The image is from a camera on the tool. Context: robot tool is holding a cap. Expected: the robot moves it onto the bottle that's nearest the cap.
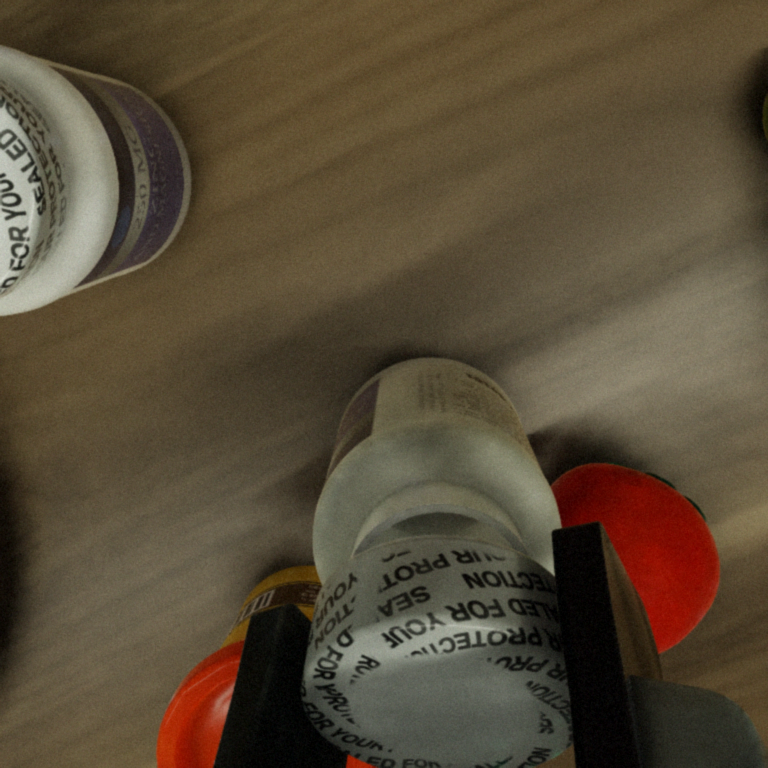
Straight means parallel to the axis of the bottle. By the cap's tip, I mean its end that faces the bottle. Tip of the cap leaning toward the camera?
Yes
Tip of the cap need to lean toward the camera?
No
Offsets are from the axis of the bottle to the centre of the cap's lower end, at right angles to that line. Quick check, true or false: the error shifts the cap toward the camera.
True
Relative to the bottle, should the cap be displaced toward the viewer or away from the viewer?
Away from the viewer
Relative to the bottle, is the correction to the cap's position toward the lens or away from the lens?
Away from the lens
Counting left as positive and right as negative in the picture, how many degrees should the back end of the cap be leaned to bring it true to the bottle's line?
-3°
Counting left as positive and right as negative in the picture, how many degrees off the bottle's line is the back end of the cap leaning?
3°
